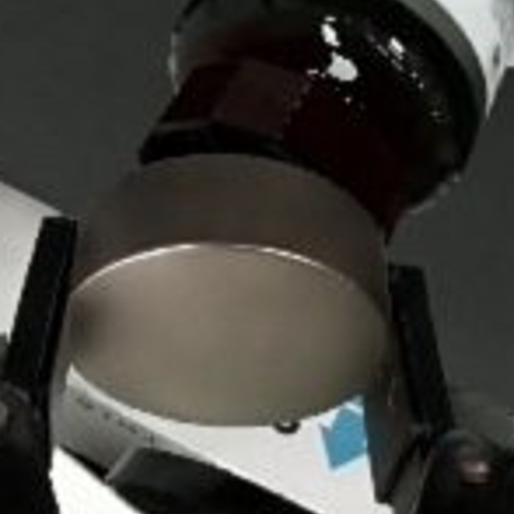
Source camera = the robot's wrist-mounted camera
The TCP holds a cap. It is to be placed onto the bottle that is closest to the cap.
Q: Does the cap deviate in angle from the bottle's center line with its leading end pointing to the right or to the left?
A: Left

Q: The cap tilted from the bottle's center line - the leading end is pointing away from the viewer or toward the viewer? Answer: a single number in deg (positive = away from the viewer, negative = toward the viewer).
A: +15

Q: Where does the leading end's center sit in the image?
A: [228, 263]

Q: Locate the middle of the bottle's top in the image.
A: [254, 212]

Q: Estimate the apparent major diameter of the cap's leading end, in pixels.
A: 313 px

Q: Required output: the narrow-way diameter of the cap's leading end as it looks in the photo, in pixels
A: 193 px

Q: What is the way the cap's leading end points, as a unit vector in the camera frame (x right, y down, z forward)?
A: [-0.01, -0.75, 0.66]

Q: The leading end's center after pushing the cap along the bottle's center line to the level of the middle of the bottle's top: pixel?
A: [257, 211]
